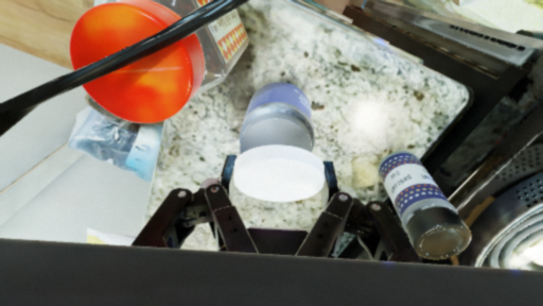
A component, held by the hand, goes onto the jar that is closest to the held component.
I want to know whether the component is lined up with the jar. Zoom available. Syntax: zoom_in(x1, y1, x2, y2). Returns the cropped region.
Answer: zoom_in(190, 70, 370, 250)
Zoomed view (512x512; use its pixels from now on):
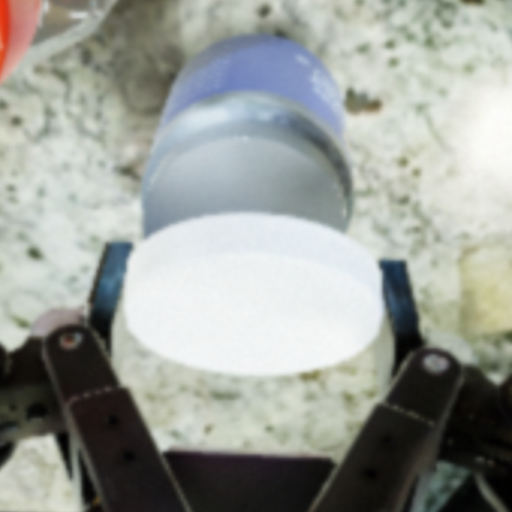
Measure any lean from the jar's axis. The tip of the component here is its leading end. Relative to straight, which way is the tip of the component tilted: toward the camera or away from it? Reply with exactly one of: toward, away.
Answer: toward
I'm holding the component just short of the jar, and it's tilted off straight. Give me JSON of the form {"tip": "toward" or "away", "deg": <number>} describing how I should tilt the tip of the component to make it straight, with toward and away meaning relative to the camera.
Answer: {"tip": "away", "deg": 25}
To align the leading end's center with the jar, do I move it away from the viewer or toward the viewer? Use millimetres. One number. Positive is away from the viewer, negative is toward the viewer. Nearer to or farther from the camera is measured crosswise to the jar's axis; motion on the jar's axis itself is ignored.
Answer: -0.3
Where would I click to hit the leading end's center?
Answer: (252, 284)
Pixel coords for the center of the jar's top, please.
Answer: (243, 230)
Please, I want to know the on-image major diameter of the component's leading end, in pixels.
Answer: 256
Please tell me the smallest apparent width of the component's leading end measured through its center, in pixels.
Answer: 129
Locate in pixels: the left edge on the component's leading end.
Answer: (125, 276)
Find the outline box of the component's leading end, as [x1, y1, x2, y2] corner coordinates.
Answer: [126, 211, 382, 340]
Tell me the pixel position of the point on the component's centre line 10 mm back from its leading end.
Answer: (250, 319)
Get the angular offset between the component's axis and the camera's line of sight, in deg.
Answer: 61
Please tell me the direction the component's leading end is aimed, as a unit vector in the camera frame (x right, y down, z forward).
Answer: [0.06, -0.84, 0.54]
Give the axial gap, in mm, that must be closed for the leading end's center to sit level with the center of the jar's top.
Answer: 25.1 mm
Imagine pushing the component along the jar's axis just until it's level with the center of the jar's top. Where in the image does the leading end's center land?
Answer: (255, 232)
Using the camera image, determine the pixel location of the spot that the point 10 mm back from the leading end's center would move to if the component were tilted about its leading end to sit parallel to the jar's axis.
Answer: (251, 308)
